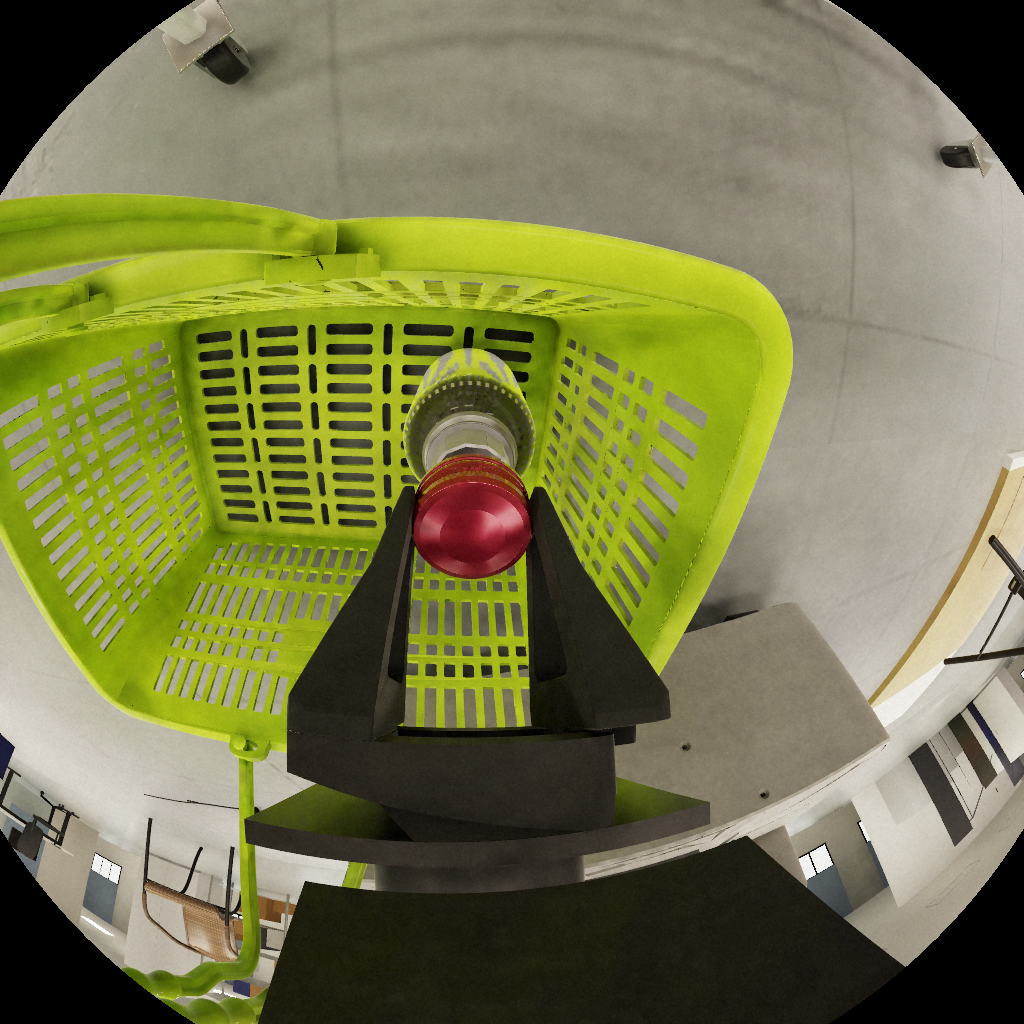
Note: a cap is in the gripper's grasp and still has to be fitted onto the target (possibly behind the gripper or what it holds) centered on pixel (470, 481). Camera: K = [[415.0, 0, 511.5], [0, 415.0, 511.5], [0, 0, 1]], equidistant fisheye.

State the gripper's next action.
Shift the cap 5 mm to the far side. Then push it straight on.
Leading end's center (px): (471, 503)
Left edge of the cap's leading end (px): (415, 505)
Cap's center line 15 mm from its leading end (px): (472, 528)
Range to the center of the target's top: 16.6 cm
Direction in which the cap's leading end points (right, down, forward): [-0.11, -0.54, 0.84]
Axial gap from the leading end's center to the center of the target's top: 24 mm
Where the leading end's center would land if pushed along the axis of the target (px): (469, 471)
